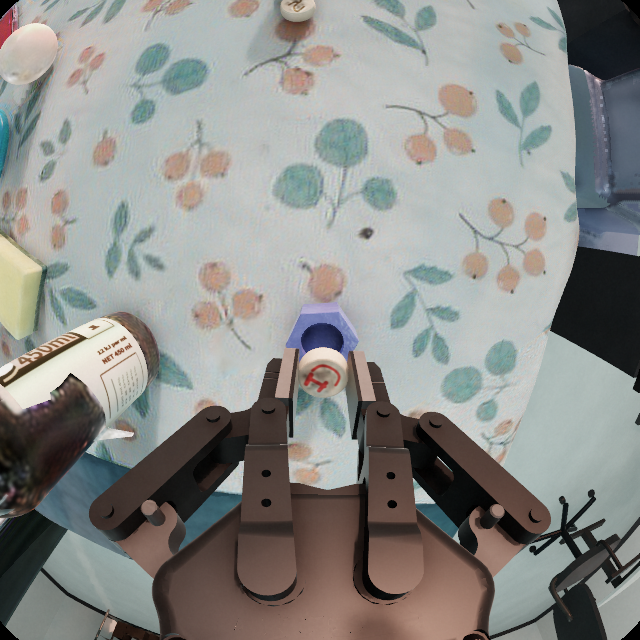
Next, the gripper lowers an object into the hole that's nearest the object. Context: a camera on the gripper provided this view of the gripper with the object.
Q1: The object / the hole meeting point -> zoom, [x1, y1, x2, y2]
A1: [260, 300, 380, 420]
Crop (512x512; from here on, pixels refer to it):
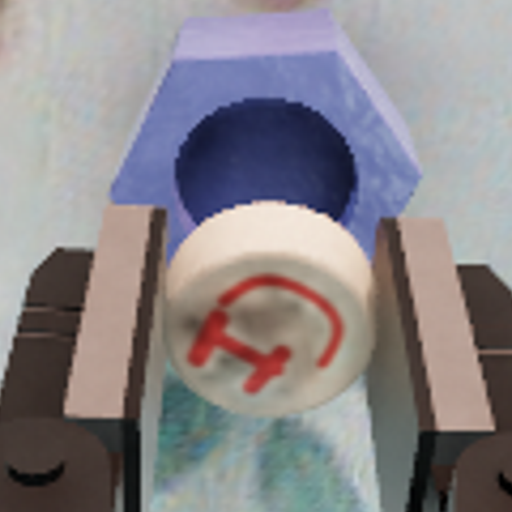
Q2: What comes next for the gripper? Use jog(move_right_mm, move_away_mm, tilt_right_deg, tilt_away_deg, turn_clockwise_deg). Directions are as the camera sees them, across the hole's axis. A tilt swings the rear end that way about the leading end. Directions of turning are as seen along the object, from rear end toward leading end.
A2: jog(-0.6, -0.2, 0, -9, 0)
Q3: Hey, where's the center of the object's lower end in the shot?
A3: x=269, y=286
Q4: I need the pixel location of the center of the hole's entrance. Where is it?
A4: x=265, y=187
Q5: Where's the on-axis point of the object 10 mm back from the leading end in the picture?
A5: x=269, y=338
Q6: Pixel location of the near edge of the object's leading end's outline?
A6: x=270, y=197
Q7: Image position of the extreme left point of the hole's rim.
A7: x=171, y=186
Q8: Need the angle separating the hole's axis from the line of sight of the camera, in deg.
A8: 21°
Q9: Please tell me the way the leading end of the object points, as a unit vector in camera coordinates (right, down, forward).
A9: [0.01, -0.43, 0.90]
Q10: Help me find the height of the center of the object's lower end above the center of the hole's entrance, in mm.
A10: 32 mm
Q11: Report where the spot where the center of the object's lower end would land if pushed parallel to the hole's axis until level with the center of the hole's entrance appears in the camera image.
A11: x=269, y=188
